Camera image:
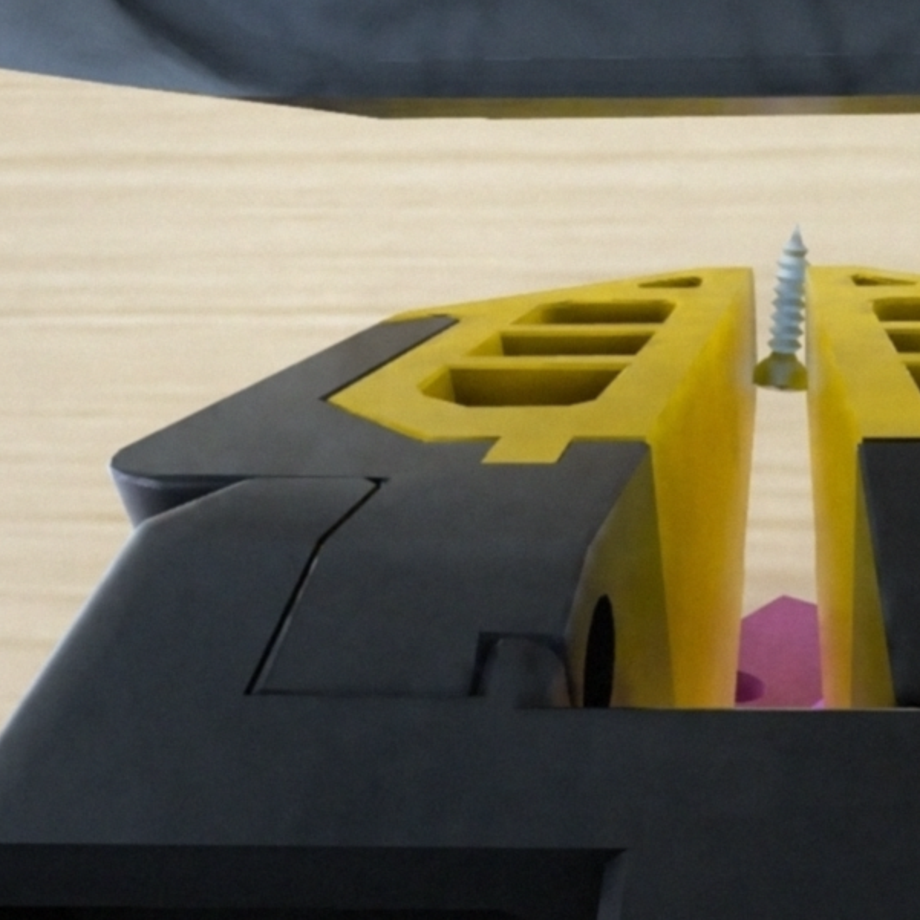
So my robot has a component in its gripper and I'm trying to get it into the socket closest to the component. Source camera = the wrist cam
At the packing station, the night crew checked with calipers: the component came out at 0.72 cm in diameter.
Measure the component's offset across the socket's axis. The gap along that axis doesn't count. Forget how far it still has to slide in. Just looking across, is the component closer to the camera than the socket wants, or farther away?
farther away
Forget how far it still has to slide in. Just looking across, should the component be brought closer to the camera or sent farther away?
closer
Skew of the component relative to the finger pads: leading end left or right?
left
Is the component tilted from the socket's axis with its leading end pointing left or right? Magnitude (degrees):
right, 1°
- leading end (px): (779, 388)
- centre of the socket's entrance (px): (727, 685)
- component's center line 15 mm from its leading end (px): (796, 238)
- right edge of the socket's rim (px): (766, 690)
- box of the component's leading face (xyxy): [744, 381, 815, 396]
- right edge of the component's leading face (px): (815, 392)
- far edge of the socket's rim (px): (729, 669)
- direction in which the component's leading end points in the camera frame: [-0.11, 0.98, 0.17]
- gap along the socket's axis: 29.5 mm
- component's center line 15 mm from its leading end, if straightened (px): (798, 238)
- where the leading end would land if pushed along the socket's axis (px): (744, 667)
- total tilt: 1°
